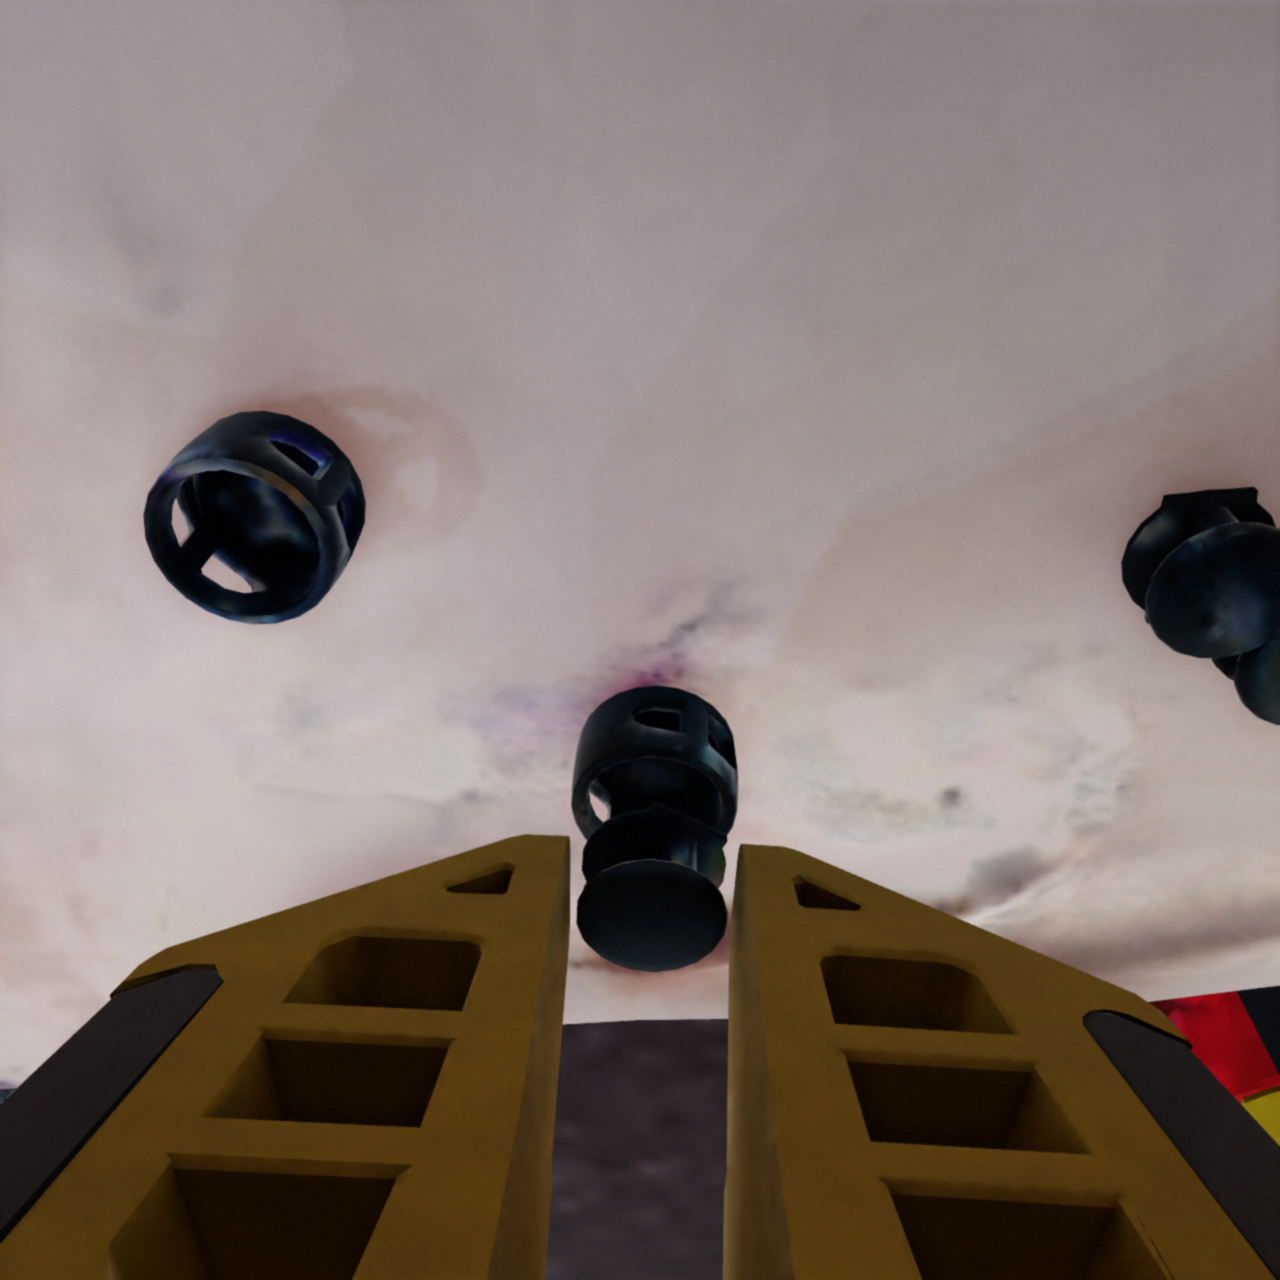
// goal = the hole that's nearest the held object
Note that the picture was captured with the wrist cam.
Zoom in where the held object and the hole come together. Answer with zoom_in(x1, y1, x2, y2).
zoom_in(470, 680, 770, 980)
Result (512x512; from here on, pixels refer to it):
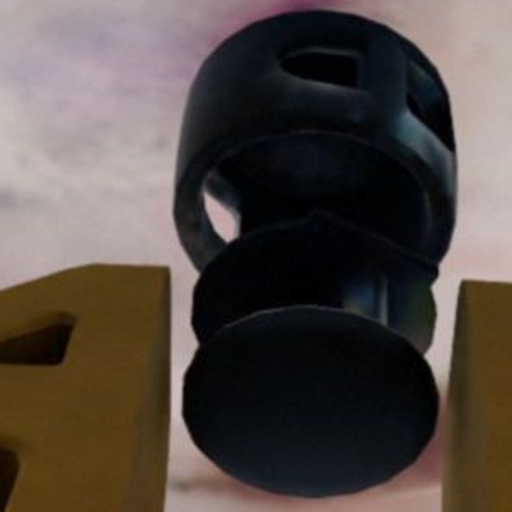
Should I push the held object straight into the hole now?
Yes. It's lined up and straight, so push it straight in.
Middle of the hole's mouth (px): (313, 225)
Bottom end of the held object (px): (313, 306)
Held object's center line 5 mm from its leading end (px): (310, 378)
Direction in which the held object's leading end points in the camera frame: [0.04, -0.57, 0.82]
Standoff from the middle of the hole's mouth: 6.4 mm
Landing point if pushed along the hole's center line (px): (317, 225)
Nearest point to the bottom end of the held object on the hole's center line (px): (309, 306)
